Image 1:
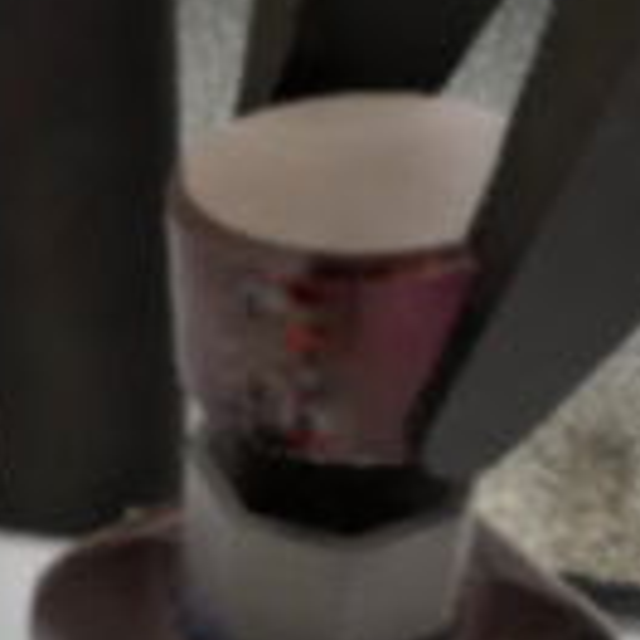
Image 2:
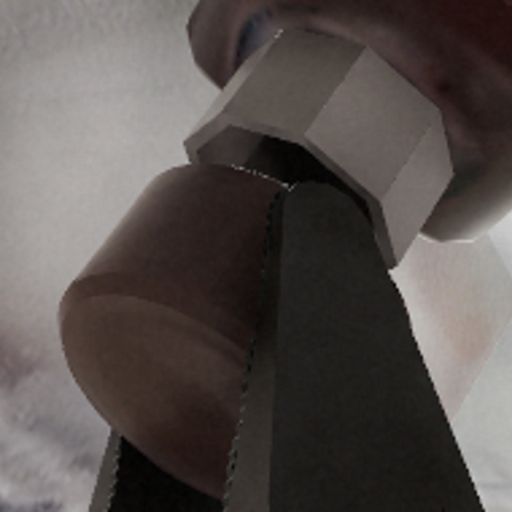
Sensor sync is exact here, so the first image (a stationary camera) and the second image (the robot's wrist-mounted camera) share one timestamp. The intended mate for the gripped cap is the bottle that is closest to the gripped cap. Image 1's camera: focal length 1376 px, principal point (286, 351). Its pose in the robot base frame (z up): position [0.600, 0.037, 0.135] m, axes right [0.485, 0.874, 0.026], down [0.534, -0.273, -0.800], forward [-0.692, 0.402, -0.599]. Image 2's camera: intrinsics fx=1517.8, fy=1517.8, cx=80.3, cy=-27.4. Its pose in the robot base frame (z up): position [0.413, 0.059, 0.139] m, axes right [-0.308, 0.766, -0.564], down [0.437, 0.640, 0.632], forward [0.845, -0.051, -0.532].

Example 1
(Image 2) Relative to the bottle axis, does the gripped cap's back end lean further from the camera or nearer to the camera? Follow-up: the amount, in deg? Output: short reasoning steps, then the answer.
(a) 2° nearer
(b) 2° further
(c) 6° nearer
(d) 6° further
If it were straight, the gripped cap would be seen about 62° from end-on
It's seen about 56° from end-on
Its back end leans 62 - 56 = 6° nearer to the camera, so its leading end points further from the camera
=> c

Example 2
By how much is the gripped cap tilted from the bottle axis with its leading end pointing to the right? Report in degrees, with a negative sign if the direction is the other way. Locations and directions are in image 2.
-1

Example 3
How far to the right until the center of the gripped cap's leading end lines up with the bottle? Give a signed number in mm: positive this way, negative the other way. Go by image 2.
-2.5

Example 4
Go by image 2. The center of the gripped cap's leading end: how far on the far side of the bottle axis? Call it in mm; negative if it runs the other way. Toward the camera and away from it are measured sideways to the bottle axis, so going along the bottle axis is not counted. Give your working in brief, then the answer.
Image 2: leading end at (271, 276), bottle at (287, 202)
Image 1: leading end at (368, 356), bottle at (334, 443)
Let g be the gap along the axis, d the offset away from image 2's camera, and s the offset to the right in image 2
s ≈ 2.5 mm
In image 2 it looks 6.2 mm out along the axis: 0.86 g + 0.5 d - 0.01 s = 6.2
In image 1 it looks 6.4 mm out along the axis: 0.76 g - 0.47 d + 0.45 s = 6.4
Solving: g = 7.1 mm, d = 0.2 mm
=> +0.2

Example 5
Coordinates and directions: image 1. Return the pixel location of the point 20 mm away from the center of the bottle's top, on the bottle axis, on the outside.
(349, 211)

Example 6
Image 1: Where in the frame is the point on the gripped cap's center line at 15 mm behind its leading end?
(368, 164)

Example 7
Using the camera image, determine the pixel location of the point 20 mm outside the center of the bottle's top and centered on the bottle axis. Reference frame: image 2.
(171, 369)

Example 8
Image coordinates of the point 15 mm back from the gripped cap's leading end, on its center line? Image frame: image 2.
(188, 402)

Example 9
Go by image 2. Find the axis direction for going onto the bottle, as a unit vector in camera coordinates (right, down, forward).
[0.56, -0.63, 0.53]

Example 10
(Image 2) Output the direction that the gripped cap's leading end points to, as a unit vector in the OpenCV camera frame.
[0.54, -0.58, 0.62]

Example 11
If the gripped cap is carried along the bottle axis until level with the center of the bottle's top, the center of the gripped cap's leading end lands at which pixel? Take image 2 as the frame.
(309, 219)

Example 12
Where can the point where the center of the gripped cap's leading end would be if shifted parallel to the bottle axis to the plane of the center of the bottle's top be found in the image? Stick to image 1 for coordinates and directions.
(362, 431)
